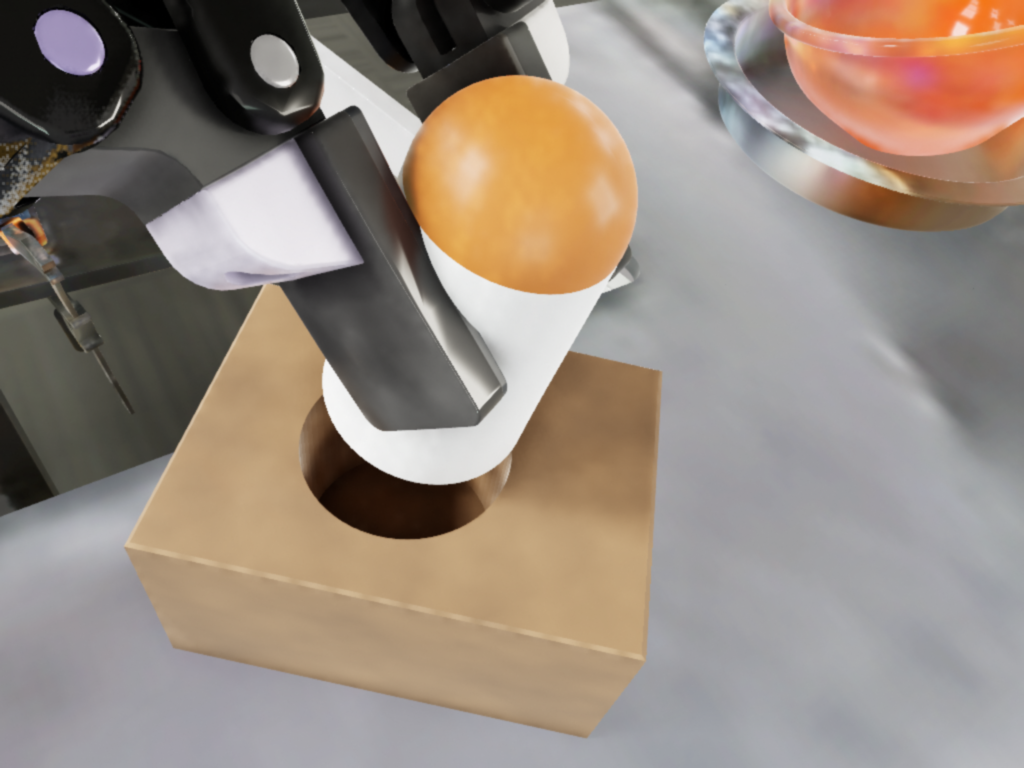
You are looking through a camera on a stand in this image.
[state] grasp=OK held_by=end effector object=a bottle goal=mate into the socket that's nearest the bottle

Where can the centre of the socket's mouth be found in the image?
(407, 444)
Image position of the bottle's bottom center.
(426, 392)
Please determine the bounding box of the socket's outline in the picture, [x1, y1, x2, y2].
[298, 363, 511, 539]
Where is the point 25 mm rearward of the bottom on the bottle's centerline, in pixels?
(469, 302)
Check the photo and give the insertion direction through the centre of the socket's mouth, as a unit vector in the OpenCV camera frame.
[-0.14, 0.62, 0.77]
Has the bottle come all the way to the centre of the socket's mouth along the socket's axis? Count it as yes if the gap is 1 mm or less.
no
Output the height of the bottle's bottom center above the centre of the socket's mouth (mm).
7.8
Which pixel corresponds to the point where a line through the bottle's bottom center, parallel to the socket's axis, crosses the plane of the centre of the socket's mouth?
(423, 419)
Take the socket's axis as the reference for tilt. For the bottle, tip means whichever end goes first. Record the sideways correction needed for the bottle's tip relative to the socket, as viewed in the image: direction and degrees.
Right, 11°
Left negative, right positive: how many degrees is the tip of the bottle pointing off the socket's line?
-11°
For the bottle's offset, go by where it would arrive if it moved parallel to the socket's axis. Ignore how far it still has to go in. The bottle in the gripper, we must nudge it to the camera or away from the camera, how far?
To the camera, 5.6 mm.
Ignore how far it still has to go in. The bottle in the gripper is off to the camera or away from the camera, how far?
Away from the camera, 5.6 mm.
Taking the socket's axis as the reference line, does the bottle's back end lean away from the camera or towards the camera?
towards
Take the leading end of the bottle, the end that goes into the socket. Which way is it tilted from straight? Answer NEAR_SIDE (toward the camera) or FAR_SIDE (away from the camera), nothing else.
FAR_SIDE
